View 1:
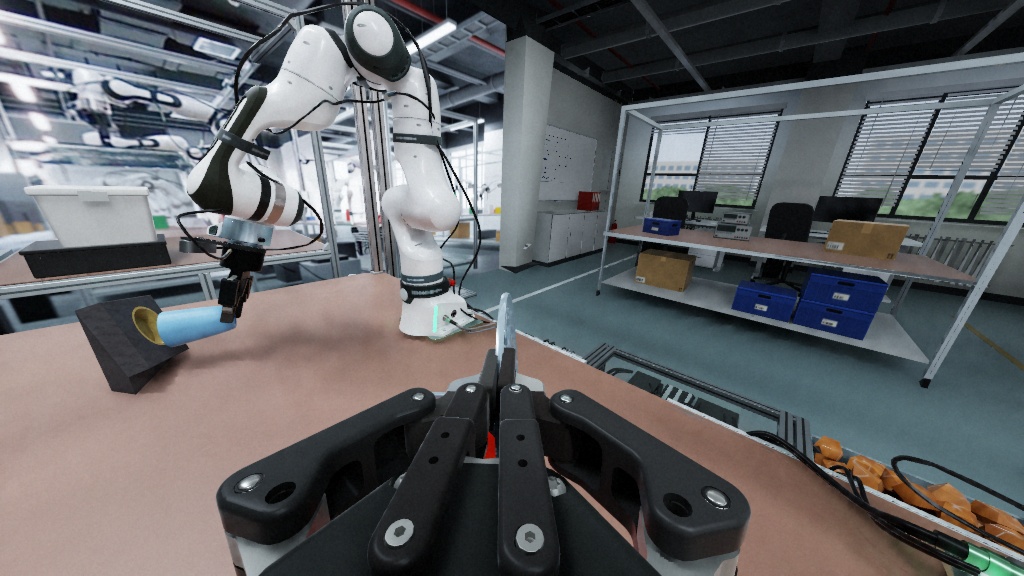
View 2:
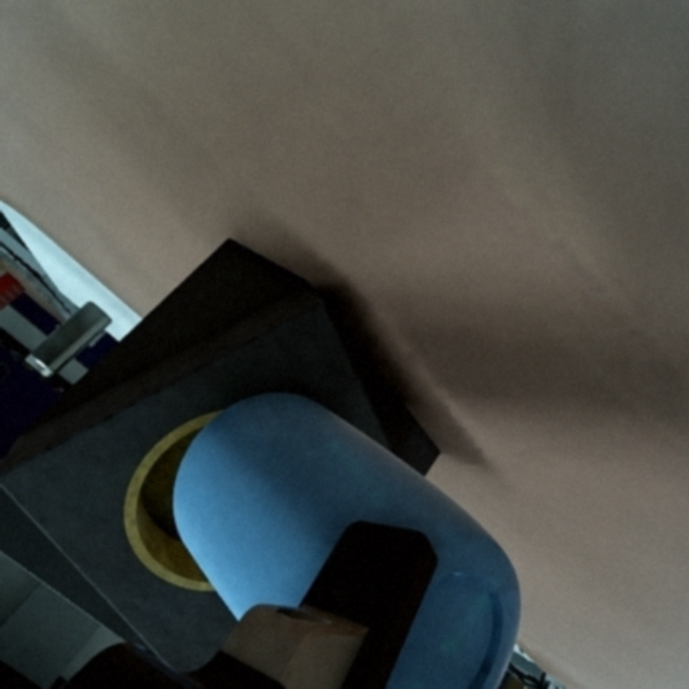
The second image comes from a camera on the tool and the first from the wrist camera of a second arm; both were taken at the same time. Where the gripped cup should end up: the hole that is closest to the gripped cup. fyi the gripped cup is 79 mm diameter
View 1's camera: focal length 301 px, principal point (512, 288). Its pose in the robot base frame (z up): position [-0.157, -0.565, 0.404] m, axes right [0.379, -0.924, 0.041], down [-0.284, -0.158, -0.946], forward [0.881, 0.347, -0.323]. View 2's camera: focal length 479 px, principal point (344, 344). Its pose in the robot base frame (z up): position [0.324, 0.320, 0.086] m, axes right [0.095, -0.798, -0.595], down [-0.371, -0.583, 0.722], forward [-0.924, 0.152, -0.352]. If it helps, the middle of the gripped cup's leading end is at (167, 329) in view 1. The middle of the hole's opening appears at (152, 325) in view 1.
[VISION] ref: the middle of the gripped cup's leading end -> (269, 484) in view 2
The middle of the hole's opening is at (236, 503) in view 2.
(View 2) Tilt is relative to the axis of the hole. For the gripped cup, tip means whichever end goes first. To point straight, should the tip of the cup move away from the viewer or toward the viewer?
toward
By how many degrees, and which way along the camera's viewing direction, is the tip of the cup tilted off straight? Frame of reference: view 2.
7° away from the camera
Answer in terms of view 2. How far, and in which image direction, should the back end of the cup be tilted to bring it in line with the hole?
12° to the left
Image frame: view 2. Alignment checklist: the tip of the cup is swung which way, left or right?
left
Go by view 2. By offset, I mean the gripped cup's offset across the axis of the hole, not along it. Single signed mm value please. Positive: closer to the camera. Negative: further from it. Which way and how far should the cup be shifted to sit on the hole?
-12.0
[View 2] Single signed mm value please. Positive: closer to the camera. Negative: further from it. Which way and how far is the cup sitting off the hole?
12.0
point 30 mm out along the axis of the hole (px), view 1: (170, 319)
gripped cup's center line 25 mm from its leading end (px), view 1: (183, 326)
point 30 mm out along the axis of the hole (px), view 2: (246, 546)
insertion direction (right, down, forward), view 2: [-0.33, -0.27, 0.90]
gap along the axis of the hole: 12.6 mm
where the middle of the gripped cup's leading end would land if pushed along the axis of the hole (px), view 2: (264, 469)
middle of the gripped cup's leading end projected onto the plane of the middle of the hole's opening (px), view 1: (160, 332)
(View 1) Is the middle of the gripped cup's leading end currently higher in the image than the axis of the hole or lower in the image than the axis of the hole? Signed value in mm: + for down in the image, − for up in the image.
+18.4
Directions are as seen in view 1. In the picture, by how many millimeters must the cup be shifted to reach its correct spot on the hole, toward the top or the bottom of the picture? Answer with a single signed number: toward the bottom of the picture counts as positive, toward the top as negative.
-18.4 mm
